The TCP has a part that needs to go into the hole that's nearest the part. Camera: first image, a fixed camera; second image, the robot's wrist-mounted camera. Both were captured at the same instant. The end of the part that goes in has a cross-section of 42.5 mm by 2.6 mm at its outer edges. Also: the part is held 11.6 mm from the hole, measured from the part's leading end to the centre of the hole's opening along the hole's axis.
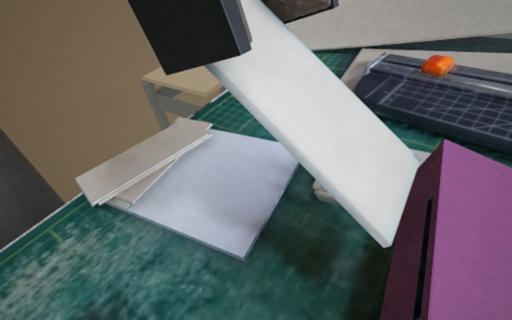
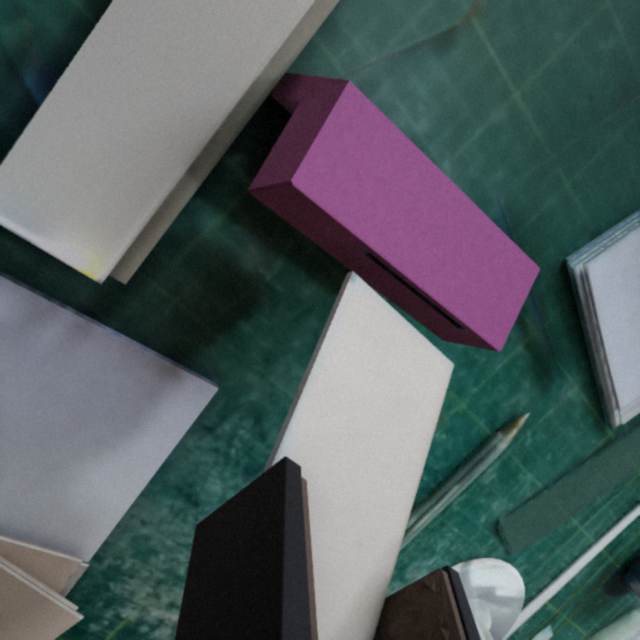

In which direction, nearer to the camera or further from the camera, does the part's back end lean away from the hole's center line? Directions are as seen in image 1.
Nearer
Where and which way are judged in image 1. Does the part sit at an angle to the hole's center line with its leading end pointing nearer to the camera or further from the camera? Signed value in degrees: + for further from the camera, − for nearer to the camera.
10
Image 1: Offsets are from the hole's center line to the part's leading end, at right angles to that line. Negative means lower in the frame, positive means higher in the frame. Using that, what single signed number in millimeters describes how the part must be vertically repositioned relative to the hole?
-11.1 mm
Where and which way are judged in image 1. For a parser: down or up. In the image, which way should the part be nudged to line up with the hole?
down
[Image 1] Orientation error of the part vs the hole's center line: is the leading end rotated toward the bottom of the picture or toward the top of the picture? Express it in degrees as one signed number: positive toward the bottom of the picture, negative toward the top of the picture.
18
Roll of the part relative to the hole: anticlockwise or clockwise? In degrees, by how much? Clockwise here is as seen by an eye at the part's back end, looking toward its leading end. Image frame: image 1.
3 degrees anticlockwise
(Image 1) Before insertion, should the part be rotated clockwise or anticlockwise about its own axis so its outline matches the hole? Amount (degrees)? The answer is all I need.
3 degrees clockwise
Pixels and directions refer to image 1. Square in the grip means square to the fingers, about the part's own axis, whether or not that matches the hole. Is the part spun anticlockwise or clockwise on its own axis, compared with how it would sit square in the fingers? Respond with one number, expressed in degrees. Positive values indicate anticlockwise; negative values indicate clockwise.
1
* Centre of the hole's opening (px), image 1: (424, 249)
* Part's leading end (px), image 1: (406, 198)
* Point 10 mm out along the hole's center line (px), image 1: (392, 232)
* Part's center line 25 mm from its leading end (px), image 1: (347, 138)
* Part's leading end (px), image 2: (403, 319)
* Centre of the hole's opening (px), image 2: (416, 292)
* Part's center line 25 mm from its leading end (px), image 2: (376, 397)
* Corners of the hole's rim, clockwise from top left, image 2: (363, 252), (370, 253), (464, 329), (457, 327)
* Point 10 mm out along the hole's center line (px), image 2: (401, 322)
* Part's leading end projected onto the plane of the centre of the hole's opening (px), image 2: (422, 282)
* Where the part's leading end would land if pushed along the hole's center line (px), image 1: (445, 217)
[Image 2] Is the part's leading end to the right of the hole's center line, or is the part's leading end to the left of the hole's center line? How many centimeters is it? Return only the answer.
0.02 cm right
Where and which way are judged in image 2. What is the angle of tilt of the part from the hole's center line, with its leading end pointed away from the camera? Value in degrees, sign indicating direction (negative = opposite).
20
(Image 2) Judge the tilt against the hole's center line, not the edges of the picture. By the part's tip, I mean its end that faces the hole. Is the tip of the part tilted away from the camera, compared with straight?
Yes
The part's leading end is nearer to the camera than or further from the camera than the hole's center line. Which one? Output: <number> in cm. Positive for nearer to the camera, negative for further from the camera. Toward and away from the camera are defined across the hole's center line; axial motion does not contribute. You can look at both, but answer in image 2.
1.13
